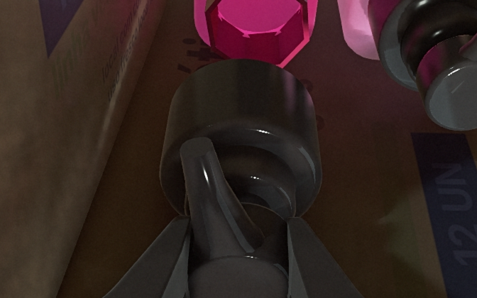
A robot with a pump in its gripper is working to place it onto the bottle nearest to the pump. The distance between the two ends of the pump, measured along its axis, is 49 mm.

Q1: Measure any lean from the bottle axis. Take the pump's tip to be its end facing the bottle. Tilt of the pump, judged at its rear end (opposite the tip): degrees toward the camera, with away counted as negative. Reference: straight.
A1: -2°

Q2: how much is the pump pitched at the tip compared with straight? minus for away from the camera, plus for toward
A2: +2°

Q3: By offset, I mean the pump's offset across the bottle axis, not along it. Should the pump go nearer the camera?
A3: Yes

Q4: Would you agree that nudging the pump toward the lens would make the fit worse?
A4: No

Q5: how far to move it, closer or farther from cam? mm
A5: closer, 8 mm

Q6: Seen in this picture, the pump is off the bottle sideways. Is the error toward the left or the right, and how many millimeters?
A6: Toward the left, 3 mm
